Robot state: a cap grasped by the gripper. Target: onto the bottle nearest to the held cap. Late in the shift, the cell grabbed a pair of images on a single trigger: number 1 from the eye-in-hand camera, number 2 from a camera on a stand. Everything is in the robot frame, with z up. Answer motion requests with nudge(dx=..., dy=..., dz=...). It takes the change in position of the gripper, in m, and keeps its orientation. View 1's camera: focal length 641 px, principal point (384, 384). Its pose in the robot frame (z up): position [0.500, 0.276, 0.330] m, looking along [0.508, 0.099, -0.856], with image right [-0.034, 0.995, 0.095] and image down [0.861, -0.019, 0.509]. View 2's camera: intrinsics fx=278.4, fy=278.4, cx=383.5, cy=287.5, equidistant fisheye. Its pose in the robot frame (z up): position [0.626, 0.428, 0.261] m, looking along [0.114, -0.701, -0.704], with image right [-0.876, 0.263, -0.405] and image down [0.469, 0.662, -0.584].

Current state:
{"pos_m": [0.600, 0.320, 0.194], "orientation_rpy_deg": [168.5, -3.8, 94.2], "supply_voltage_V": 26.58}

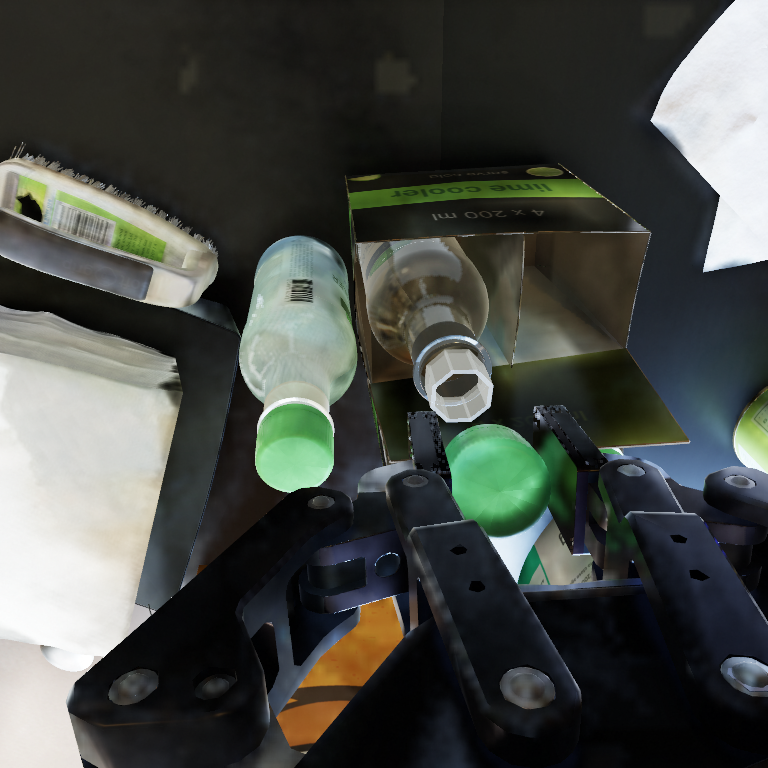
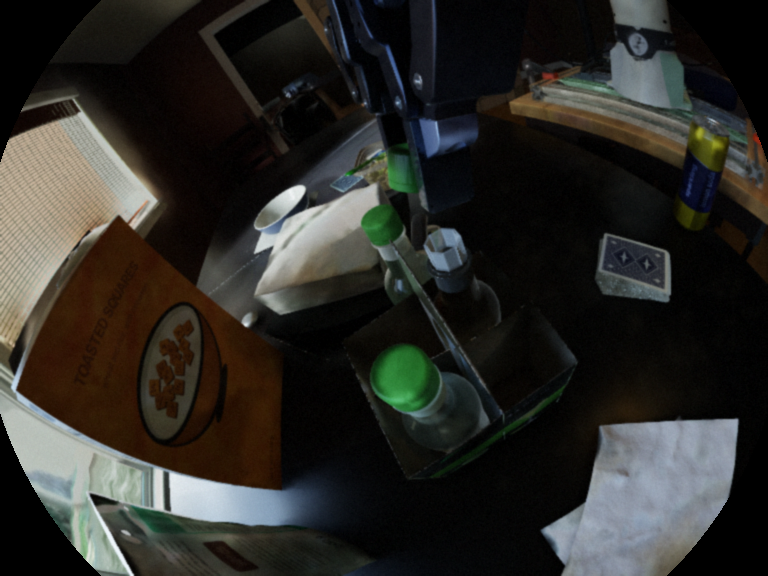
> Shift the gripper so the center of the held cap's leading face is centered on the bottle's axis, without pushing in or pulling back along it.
nudge(dx=0.000, dy=0.000, dz=0.000)
